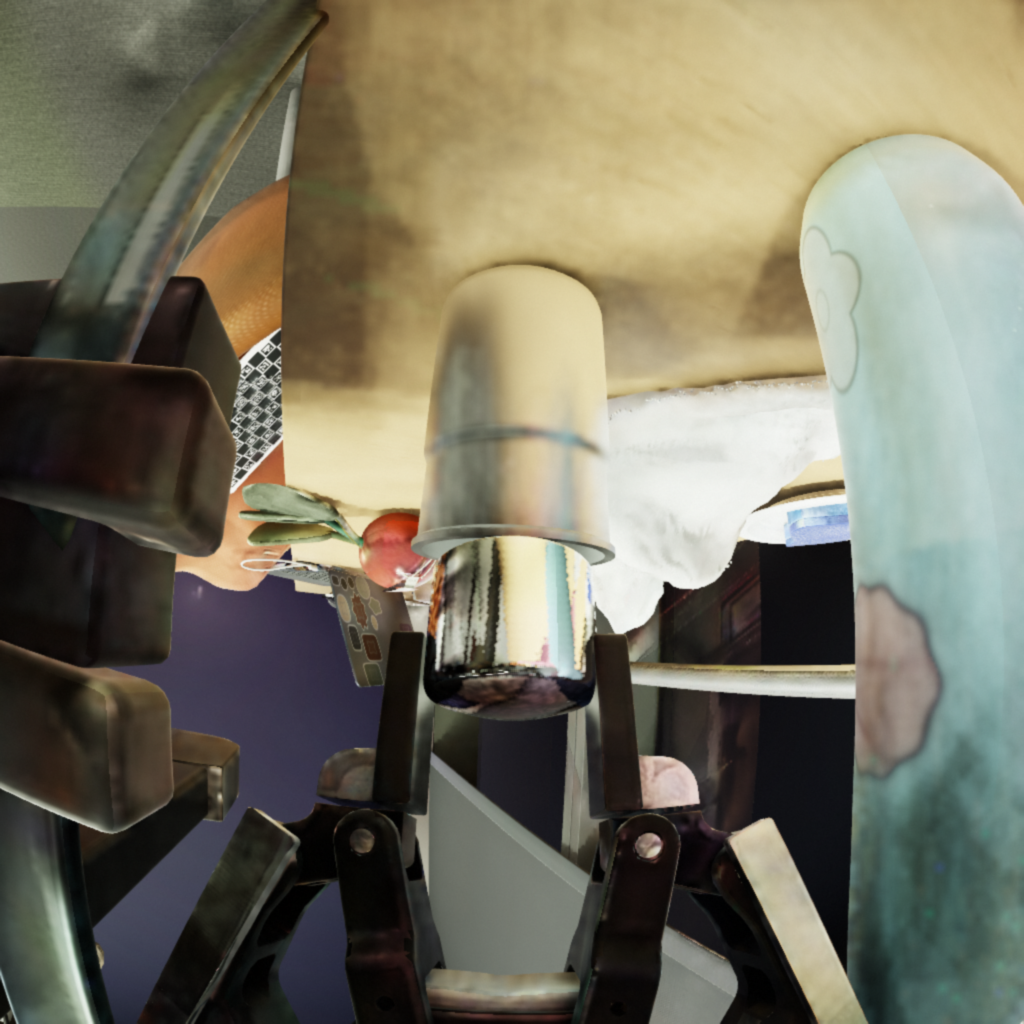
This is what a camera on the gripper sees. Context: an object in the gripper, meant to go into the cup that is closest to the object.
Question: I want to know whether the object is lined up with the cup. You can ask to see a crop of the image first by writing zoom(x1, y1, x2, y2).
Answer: zoom(220, 290, 740, 810)
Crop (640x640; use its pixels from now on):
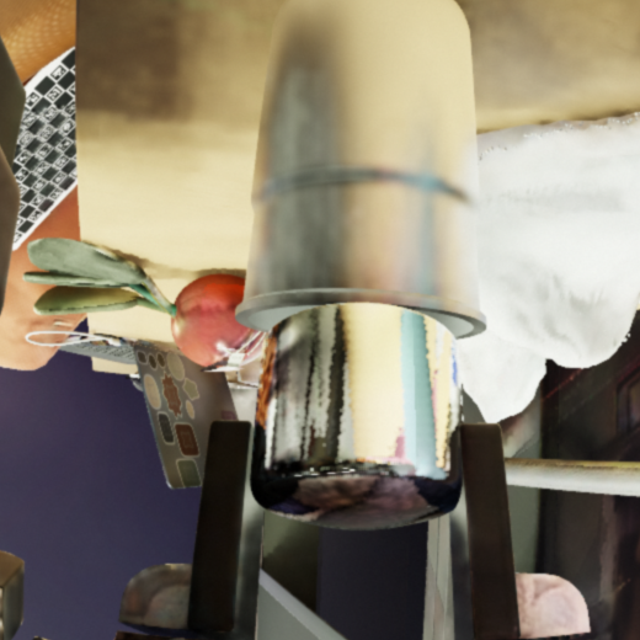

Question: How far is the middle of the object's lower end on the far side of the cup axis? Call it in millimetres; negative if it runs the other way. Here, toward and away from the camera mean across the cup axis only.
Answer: -24

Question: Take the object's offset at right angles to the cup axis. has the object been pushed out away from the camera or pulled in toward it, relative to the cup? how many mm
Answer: pulled in toward the camera, 24 mm

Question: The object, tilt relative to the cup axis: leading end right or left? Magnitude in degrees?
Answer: Left, 1 degree

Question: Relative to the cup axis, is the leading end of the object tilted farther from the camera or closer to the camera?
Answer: Farther

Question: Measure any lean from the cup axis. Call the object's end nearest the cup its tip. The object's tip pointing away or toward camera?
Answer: away
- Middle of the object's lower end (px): [360, 353]
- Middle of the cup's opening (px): [360, 324]
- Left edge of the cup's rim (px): [249, 319]
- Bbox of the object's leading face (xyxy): [262, 299, 458, 394]
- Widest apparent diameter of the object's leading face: 196 px
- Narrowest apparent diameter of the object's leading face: 95 px
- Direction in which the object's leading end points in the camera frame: [0.03, -0.81, 0.59]
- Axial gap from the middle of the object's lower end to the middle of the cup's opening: 9 mm
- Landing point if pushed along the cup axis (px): [362, 305]
